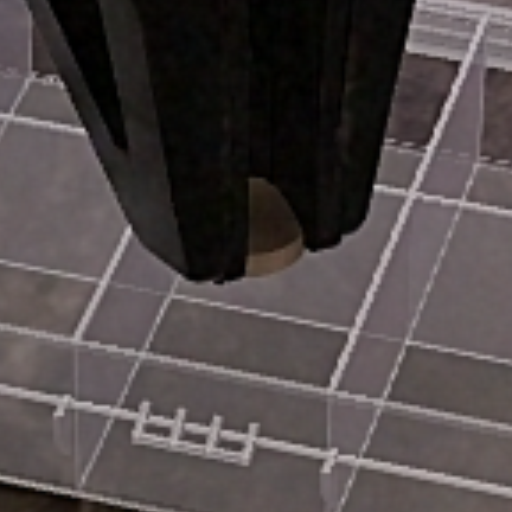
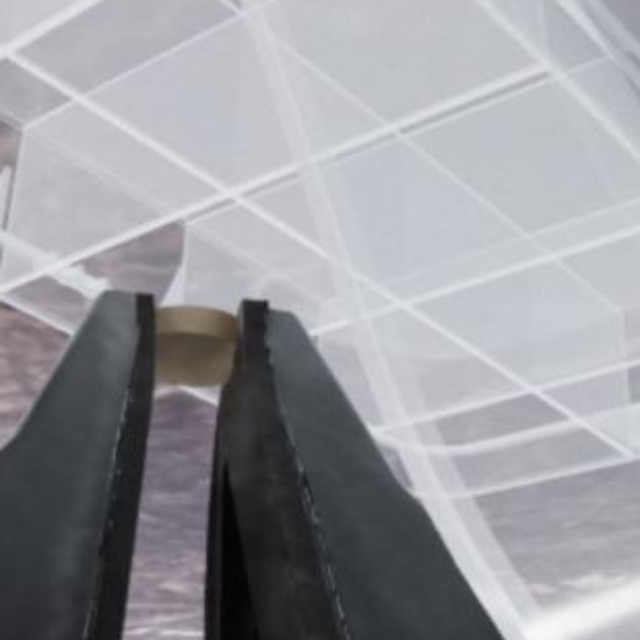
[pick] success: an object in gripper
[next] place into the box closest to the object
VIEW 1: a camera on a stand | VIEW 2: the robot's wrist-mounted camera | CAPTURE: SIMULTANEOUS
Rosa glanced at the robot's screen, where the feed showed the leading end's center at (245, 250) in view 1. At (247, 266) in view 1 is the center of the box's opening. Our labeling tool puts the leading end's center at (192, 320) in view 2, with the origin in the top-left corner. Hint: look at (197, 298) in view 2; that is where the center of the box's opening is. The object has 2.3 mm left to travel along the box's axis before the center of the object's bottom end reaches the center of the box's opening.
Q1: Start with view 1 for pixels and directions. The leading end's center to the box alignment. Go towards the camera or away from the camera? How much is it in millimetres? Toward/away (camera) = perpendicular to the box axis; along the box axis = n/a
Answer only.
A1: 0.2 mm away
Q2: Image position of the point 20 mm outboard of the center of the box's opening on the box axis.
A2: (249, 104)
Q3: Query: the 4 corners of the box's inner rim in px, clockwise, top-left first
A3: (172, 150), (407, 195), (326, 390), (79, 341)
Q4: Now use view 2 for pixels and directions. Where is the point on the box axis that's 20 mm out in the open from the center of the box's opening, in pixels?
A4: (182, 495)
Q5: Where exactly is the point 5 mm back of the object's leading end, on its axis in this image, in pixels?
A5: (189, 367)
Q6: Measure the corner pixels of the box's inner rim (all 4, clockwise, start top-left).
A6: (2, 293), (230, 197), (397, 304), (171, 376)
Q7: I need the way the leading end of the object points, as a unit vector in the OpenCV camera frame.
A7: [0.06, -0.90, 0.43]
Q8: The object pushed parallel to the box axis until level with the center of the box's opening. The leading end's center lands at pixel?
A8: (194, 298)
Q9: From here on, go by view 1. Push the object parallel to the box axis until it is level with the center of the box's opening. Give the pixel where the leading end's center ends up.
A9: (245, 268)
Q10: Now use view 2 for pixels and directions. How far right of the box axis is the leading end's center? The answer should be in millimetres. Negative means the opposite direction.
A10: -0.3
